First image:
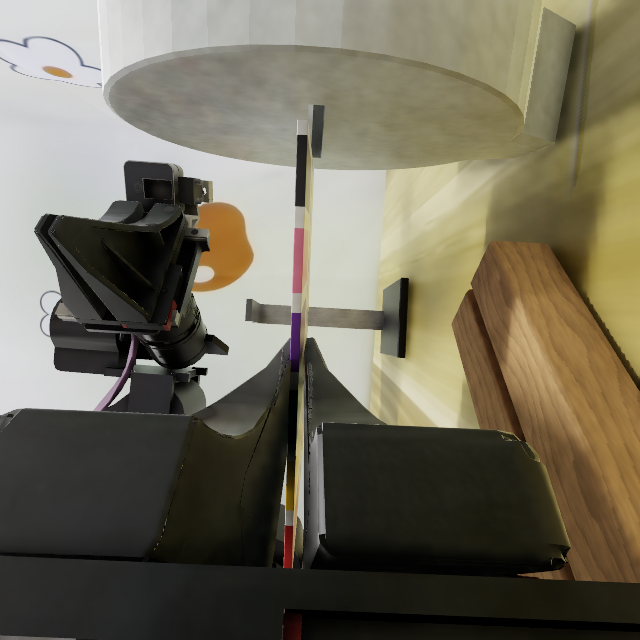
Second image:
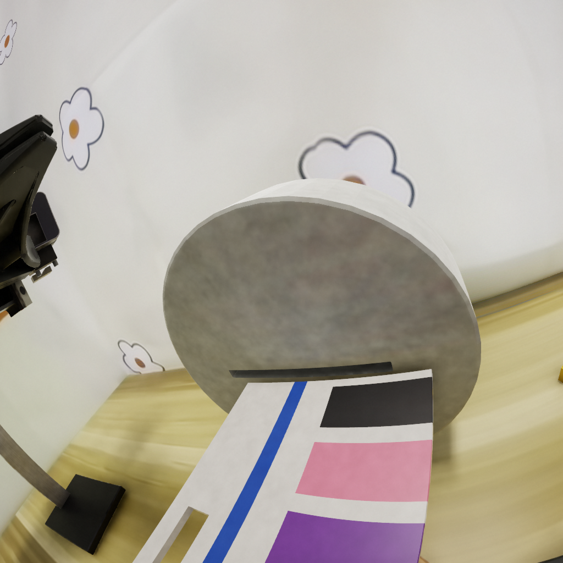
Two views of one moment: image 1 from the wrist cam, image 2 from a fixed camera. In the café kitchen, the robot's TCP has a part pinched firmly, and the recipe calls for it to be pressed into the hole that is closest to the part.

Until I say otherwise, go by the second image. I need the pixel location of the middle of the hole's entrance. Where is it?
(300, 373)

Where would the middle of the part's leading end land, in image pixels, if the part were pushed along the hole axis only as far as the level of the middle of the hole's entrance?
(334, 366)

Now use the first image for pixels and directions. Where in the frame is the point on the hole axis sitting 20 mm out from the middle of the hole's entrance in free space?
(313, 188)

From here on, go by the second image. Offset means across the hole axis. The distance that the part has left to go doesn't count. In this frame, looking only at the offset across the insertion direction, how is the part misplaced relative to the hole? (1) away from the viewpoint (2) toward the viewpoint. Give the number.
2

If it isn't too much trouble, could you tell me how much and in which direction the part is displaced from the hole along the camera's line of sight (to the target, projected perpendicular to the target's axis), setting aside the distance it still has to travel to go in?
11.9 mm toward the camera

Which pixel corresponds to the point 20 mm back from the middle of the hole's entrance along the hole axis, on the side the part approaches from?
(284, 406)

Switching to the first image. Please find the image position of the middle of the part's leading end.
(308, 151)

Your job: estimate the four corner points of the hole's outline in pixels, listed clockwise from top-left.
(307, 104), (325, 105), (321, 158), (310, 157)

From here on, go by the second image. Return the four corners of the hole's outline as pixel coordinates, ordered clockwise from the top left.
(228, 370), (391, 361), (393, 371), (233, 377)

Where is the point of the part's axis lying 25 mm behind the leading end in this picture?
(311, 434)

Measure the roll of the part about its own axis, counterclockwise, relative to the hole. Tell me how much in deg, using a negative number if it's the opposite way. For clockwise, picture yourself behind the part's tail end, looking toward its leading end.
1

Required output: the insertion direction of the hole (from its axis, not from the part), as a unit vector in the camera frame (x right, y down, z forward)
[0.36, -0.47, 0.81]

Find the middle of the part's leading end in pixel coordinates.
(329, 382)

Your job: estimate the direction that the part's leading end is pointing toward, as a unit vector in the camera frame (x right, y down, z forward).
[0.35, -0.48, 0.81]

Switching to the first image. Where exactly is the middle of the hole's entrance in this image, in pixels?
(316, 138)

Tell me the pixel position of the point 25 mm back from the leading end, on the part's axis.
(305, 220)

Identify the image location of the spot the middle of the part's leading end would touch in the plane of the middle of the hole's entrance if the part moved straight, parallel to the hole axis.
(309, 125)

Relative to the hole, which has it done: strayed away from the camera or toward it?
toward
